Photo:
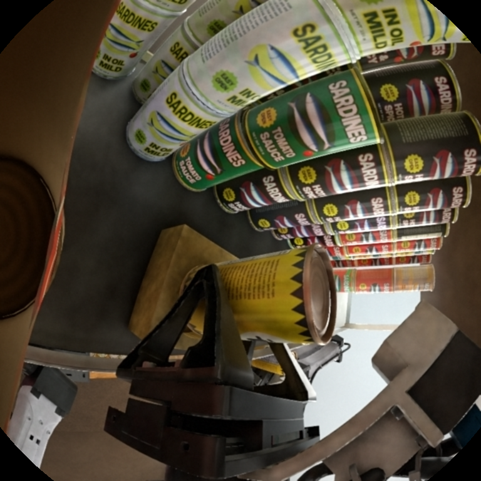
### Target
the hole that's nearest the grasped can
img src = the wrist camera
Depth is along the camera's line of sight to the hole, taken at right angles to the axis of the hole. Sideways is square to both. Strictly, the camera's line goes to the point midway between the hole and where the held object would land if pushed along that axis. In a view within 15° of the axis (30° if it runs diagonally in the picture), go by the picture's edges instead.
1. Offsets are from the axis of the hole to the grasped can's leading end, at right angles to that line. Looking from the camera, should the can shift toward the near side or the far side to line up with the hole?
Far side
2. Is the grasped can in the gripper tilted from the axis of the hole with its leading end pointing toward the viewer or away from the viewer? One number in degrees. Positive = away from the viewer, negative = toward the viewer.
-1
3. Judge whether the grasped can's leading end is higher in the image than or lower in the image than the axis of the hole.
Higher
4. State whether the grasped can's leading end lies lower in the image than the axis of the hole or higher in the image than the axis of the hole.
Higher
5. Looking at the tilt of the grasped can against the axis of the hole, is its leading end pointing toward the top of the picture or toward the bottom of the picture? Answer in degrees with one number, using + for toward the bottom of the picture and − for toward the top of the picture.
+8
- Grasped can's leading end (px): (207, 300)
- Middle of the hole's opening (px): (202, 305)
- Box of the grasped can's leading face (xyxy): [178, 264, 231, 335]
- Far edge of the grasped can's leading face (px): (231, 305)
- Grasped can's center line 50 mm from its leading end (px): (265, 298)
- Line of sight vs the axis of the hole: 40°
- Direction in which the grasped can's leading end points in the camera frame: [-0.79, 0.20, 0.58]
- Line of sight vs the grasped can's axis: 43°
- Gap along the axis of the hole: 9.3 mm
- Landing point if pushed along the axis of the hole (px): (200, 298)
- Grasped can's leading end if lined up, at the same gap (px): (210, 307)
